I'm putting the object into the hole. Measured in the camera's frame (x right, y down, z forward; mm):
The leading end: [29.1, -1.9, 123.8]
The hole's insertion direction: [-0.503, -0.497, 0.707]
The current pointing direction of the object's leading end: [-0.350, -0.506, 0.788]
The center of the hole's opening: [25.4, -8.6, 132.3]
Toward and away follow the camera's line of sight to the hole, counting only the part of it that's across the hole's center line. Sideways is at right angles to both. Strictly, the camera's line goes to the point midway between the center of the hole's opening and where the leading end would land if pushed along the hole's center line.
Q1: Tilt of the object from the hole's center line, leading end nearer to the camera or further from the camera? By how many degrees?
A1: 9° further

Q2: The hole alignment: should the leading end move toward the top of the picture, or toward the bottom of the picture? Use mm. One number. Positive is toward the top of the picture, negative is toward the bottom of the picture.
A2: 1.9

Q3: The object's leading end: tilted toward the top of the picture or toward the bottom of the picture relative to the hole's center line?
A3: Up

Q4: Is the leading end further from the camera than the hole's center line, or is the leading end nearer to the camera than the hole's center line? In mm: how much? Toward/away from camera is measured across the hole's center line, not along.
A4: 1.3 mm nearer
